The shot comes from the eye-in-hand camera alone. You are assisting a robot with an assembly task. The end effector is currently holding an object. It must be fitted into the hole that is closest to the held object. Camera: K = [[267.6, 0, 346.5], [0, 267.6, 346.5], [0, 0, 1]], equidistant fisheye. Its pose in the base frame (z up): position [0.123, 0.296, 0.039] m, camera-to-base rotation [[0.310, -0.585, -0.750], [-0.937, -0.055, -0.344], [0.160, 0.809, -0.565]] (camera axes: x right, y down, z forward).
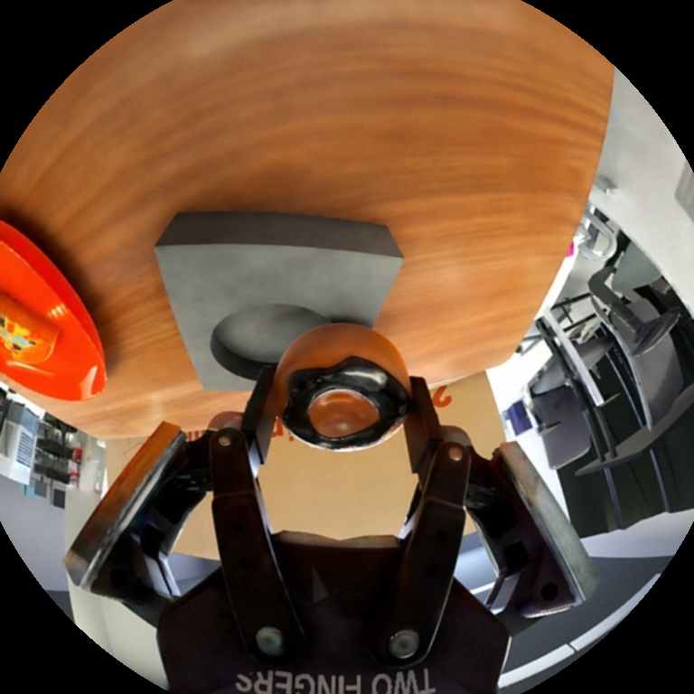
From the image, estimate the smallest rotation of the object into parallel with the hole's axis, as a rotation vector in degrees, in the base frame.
[16, -19, 0]
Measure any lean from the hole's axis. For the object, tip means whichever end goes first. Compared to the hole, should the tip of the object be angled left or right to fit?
Left.
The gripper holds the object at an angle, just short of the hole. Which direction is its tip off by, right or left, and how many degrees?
Right, 11 degrees
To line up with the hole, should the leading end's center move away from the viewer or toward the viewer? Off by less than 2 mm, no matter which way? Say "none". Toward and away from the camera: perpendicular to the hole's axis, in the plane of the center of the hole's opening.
toward
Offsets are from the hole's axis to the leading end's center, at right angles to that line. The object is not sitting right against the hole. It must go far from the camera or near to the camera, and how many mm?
Near to the camera, by 4 mm.
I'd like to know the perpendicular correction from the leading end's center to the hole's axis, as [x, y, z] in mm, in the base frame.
[-3.9, 30.9, 0.0]
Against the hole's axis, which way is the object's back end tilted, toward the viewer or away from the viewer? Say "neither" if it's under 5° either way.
toward
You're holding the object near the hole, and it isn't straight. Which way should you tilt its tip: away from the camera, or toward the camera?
toward
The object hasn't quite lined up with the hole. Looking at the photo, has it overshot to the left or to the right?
It has overshot to the right.
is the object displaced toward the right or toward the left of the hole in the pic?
toward the right
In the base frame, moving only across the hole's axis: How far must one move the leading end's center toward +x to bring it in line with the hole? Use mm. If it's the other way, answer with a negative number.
-4
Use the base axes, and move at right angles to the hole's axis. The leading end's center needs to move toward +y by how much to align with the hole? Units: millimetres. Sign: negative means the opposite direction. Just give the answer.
31
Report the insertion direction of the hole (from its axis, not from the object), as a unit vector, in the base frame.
[0.00, 0.00, -1.00]
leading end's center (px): [342, 376]
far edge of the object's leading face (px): [338, 418]
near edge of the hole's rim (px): [264, 303]
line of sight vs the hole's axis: 55°
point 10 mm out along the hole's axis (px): [276, 368]
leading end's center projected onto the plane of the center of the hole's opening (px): [337, 349]
